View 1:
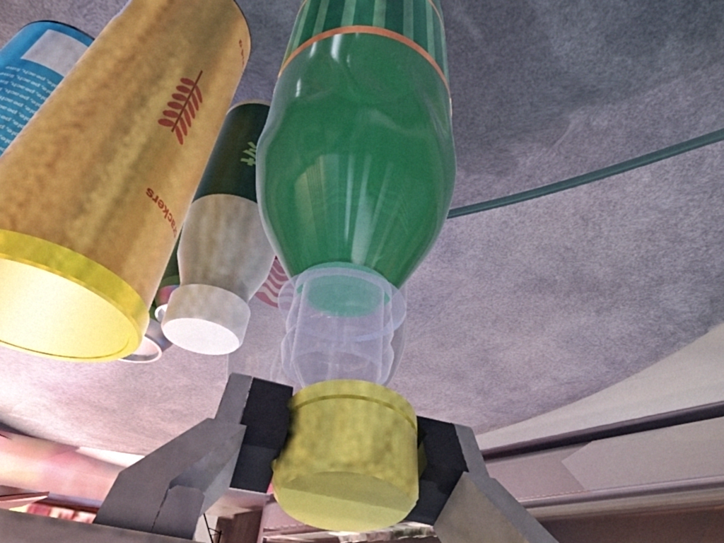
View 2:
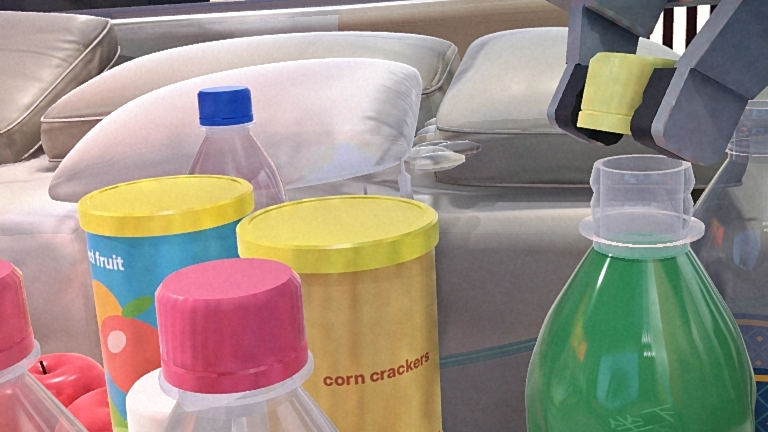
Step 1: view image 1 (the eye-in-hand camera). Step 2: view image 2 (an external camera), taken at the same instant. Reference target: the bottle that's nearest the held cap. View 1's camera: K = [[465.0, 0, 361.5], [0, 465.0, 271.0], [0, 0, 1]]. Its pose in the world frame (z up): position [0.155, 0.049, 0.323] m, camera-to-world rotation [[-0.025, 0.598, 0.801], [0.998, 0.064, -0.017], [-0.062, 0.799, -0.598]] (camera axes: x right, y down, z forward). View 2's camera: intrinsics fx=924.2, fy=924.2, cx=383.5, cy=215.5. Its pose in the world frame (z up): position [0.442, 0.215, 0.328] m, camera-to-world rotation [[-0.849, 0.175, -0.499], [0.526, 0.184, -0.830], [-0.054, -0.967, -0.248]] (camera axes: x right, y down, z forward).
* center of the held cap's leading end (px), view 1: (350, 420)
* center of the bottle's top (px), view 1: (335, 372)
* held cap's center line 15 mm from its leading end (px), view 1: (345, 483)
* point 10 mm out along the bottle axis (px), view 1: (331, 413)
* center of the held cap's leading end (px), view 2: (637, 135)
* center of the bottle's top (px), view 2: (642, 163)
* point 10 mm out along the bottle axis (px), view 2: (642, 126)
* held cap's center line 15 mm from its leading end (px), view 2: (647, 77)
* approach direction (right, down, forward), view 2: [0.05, 0.97, 0.25]
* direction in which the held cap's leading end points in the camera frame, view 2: [-0.15, 0.98, 0.13]
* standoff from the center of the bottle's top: 9.0 mm
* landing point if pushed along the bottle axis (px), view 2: (636, 169)
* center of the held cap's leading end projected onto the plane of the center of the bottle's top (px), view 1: (353, 384)

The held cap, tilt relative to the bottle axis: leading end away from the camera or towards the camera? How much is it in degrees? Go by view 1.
away, 14°

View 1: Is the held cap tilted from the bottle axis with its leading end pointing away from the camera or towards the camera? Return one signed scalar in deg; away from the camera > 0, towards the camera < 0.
14

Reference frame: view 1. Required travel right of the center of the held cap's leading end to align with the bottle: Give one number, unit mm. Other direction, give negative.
-4.5

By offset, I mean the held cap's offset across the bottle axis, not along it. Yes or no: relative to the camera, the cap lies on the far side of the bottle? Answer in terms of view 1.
Yes

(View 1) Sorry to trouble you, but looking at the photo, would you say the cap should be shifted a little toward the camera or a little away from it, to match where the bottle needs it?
toward

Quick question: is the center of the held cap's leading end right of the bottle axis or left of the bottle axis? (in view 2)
left

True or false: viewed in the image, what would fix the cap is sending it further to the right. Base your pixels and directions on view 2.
True
